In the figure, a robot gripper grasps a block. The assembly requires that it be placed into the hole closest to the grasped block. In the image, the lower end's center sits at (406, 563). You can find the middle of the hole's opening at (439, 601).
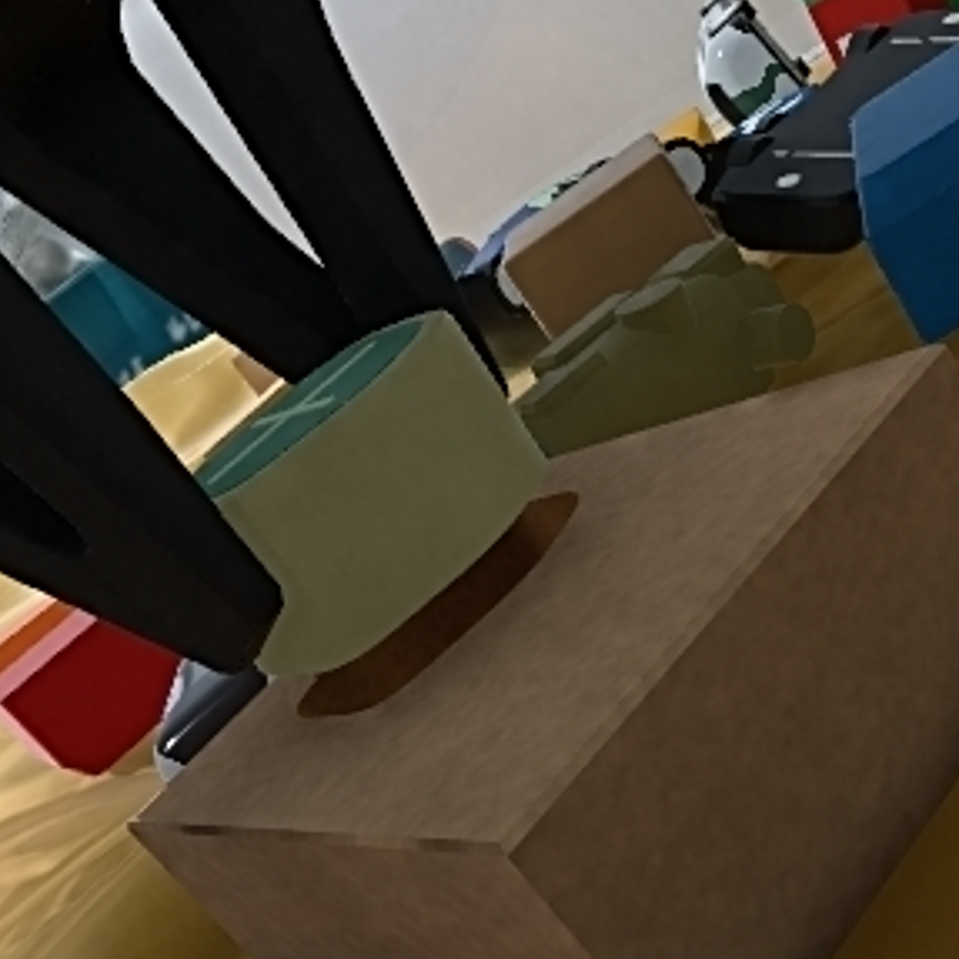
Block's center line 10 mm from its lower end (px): (339, 471)
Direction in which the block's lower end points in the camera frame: [0.51, 0.73, 0.45]
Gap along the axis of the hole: 4.8 mm
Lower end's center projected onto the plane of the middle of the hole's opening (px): (439, 605)
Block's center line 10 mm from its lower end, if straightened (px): (335, 472)

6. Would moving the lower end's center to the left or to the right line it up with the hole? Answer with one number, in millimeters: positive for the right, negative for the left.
0.2

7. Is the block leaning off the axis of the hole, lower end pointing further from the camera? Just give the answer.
Yes

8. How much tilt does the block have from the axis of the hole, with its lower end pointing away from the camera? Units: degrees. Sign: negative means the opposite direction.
3

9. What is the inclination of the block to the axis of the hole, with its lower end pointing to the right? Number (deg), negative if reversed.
-2

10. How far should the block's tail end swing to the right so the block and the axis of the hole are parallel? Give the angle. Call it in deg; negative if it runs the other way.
-2
